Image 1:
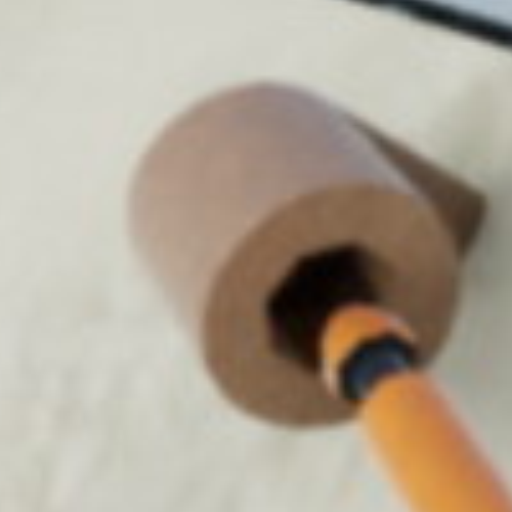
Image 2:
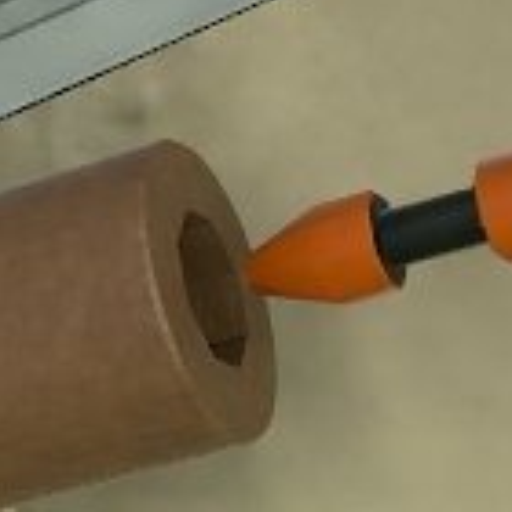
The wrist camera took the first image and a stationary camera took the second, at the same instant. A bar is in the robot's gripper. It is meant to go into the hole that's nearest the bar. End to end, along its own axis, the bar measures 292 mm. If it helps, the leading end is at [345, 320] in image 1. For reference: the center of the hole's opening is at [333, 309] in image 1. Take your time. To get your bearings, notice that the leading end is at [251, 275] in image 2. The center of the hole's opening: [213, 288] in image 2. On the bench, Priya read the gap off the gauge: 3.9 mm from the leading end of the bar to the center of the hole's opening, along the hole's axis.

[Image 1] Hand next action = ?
Swing the bar's rear end 2.5 degrees to the right, pivoting on its leading end. Then slide it straight in.
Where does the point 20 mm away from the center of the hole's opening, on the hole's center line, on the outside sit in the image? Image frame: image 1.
[387, 378]
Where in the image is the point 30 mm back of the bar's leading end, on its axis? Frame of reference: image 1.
[419, 436]
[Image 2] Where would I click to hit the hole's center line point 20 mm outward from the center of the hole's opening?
[410, 230]
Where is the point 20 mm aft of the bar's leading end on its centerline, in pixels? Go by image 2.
[449, 223]
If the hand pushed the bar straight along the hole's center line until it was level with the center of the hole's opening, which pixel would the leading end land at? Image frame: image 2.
[213, 286]
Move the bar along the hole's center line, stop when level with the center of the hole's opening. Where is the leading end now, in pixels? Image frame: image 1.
[336, 307]
